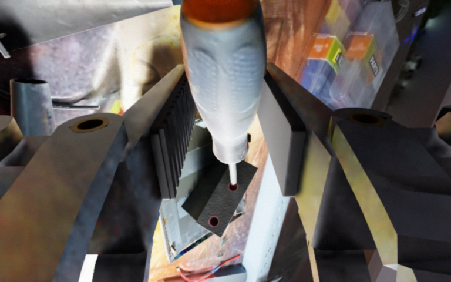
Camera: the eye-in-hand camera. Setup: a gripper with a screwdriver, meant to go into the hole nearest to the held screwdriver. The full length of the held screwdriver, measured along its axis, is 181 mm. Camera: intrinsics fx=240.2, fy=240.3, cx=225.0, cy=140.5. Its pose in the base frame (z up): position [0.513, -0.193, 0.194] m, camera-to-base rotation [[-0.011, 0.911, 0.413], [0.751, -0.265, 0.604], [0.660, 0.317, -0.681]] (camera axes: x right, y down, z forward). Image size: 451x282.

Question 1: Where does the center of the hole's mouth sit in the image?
(233, 186)
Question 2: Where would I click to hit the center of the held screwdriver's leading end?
(233, 184)
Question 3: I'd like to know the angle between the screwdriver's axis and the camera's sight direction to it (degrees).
16.5
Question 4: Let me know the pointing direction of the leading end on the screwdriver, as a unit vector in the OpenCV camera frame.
[0.04, 0.45, 0.89]
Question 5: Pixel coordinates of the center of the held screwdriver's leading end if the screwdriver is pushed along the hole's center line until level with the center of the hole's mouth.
(233, 184)
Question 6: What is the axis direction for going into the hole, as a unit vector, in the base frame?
[0.69, 0.47, -0.55]
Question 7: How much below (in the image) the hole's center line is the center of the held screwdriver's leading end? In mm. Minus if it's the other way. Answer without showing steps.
-2.2
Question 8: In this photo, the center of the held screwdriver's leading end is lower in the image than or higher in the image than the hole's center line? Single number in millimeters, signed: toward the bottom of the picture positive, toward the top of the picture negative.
-2.2
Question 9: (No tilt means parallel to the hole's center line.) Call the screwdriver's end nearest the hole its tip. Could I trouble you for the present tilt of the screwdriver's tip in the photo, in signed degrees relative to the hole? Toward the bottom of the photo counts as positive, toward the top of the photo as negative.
+7.6°
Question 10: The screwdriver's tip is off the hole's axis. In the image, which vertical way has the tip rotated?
Down
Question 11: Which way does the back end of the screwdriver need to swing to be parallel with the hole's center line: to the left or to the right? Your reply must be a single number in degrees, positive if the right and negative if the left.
3.4
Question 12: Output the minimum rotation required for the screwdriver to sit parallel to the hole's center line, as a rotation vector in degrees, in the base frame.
[-2, 7, 3]
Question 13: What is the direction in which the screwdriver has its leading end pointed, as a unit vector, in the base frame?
[0.78, 0.45, -0.44]
